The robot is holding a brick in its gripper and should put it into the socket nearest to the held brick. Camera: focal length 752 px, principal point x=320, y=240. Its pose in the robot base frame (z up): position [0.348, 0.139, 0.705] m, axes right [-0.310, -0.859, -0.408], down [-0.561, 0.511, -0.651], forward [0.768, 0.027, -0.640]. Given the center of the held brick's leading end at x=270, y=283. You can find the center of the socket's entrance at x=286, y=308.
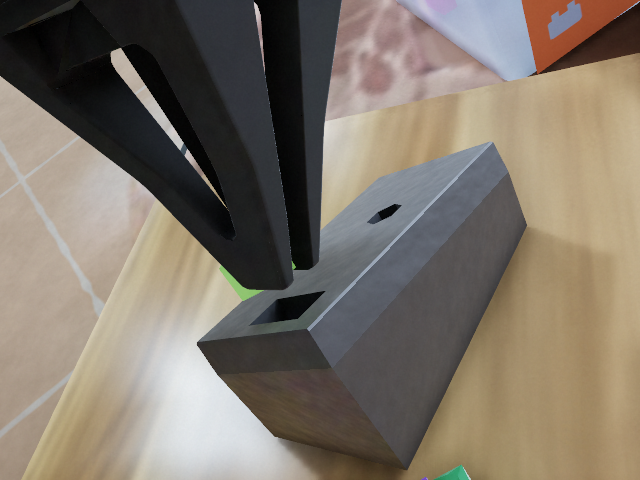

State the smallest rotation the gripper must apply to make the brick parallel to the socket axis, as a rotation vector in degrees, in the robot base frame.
[5, -8, -2]
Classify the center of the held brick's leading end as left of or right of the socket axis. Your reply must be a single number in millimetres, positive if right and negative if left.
0
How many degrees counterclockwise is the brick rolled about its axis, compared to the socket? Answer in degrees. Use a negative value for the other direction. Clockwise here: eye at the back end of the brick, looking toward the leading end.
0
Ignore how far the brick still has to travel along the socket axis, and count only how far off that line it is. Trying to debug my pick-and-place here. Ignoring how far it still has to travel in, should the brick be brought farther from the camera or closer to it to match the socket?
Closer
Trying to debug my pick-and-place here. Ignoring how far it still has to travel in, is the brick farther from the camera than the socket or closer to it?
Farther
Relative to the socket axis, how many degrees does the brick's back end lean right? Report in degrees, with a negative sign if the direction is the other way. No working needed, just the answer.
-4
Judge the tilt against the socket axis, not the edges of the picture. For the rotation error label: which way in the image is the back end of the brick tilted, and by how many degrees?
Left, 4°
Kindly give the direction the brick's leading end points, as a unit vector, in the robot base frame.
[-0.56, -0.09, -0.83]
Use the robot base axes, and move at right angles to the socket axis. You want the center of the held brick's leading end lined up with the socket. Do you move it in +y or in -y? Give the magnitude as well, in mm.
0 mm
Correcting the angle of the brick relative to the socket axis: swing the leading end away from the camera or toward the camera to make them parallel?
away
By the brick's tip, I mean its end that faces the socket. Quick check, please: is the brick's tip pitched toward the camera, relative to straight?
Yes
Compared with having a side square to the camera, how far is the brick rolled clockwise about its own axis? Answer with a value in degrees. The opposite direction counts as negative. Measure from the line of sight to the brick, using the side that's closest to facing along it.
-33
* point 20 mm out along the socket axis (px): x=241, y=237
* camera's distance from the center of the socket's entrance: 17.8 cm
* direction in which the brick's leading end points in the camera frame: [0.58, 0.81, 0.10]
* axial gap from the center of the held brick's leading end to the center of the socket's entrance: 7 mm
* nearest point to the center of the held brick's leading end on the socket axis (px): x=271, y=285
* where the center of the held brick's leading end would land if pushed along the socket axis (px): x=284, y=306
